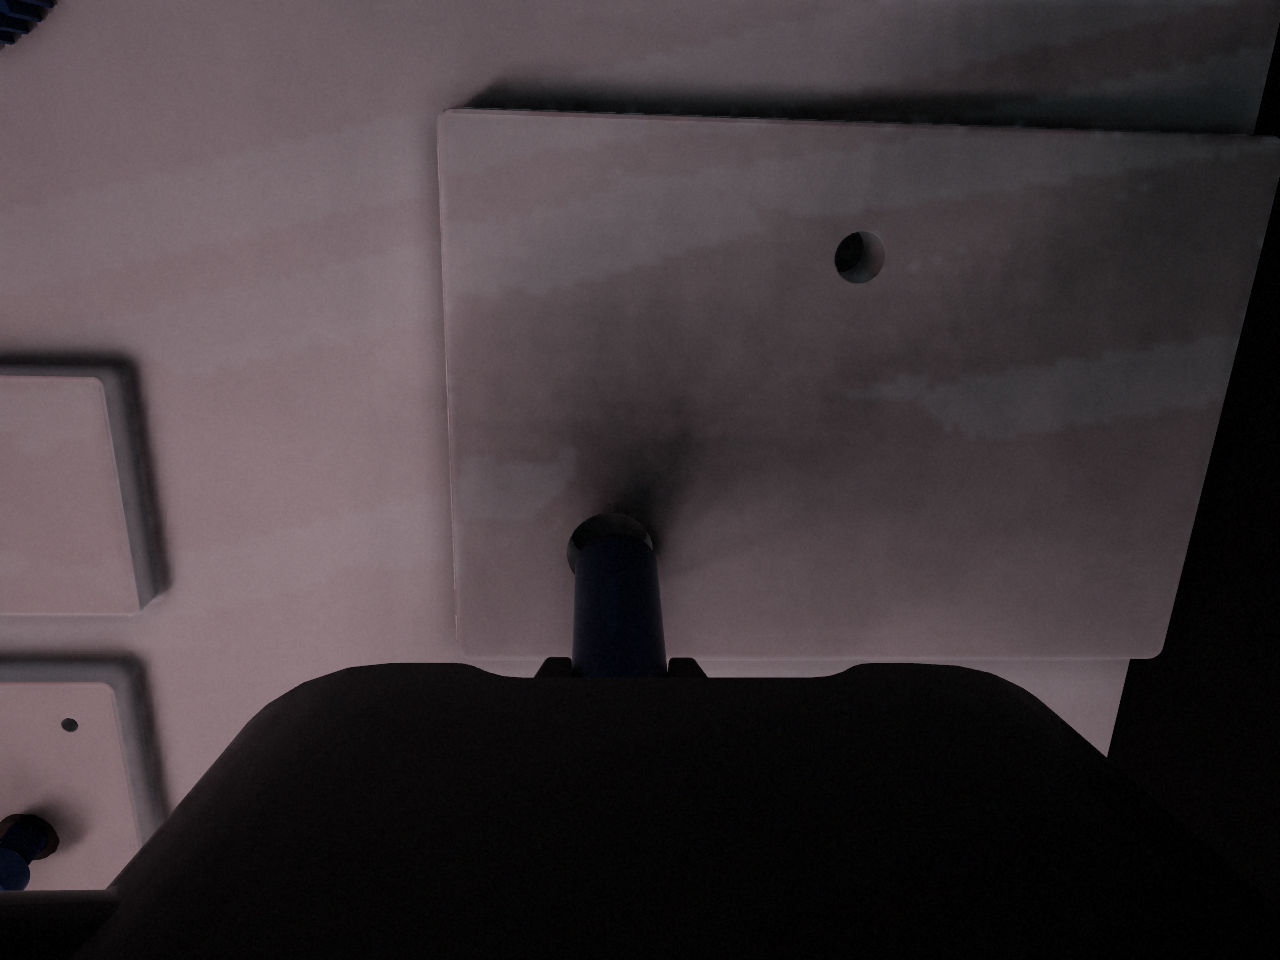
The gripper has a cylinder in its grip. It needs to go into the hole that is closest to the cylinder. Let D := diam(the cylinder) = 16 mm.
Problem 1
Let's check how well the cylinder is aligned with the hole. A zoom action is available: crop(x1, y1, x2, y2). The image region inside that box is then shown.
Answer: crop(520, 430, 810, 720)
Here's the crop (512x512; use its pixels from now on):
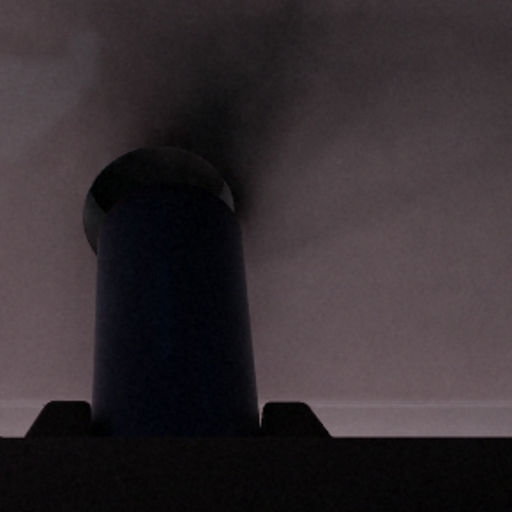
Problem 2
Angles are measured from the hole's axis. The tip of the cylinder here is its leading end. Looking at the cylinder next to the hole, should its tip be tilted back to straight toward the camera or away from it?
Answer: Its tip should be tilted back away from the camera.
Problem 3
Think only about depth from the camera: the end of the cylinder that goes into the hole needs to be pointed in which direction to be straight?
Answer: Away from the camera
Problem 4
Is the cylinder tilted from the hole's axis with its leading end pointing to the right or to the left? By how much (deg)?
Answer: right, 1°
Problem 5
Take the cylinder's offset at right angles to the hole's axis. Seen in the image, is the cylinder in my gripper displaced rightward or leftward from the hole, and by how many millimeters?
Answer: Rightward, 1.0 mm
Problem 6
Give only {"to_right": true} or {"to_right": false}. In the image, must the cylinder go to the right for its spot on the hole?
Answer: {"to_right": false}
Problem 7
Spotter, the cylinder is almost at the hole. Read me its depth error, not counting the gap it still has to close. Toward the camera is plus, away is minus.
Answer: -1.6 mm
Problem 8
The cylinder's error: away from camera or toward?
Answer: Away from the camera.
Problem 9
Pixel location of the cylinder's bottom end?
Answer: x=170, y=240
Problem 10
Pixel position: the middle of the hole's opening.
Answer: x=159, y=216
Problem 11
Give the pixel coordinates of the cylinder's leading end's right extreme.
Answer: x=242, y=236
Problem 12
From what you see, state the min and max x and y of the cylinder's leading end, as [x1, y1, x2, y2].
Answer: [97, 179, 241, 298]
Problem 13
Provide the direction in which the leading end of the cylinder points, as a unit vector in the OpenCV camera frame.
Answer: [-0.04, -0.49, 0.87]
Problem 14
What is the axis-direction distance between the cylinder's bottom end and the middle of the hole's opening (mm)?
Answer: 3.0 mm
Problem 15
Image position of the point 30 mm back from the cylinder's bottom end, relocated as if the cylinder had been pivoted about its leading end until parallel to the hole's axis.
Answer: x=179, y=375
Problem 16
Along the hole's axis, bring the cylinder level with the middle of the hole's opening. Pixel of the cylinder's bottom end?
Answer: x=169, y=229
